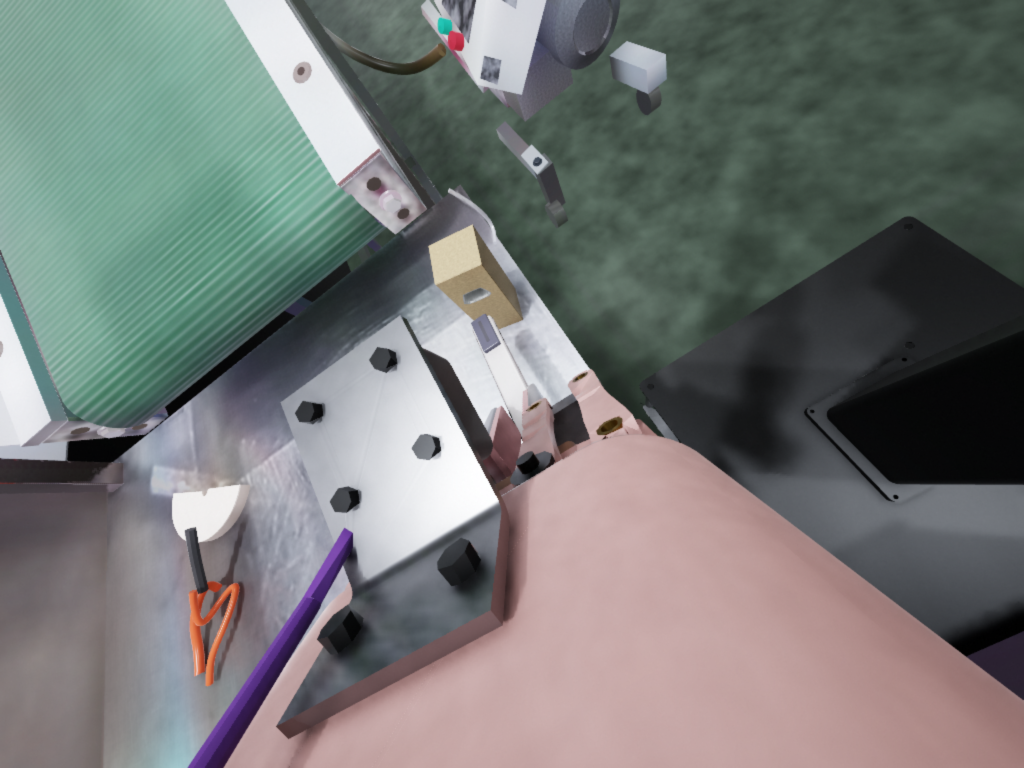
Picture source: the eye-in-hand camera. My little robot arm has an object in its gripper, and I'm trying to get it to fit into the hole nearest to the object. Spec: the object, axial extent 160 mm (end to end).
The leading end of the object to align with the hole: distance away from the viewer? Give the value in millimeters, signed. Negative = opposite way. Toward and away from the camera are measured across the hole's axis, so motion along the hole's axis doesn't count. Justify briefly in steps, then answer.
Leading end at (480, 321), hole at (475, 295)
Gap along the axis ≈ 22.9 mm
Pushed straight in, it lands at (474, 293)
Its miss has a component of 2.5 px toward the viewer
Scale that way ≈ 0.86 px/mm
Offset = 2.5 / 0.86 = 2.9 mm
Answer: 2.9

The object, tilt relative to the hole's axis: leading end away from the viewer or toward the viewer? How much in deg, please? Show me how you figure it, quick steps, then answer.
If it were straight, the object would be seen about 59° from end-on
It's seen about 45° from end-on
Its rear end leans 59 - 45 = 14° toward the viewer, so its leading end points away from the viewer
Answer: Away, 14°

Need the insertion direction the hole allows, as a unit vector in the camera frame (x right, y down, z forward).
[-0.21, -0.92, 0.34]

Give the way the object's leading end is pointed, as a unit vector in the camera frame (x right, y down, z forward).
[-0.36, -0.76, 0.55]

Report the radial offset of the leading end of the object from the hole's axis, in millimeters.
3.0 mm
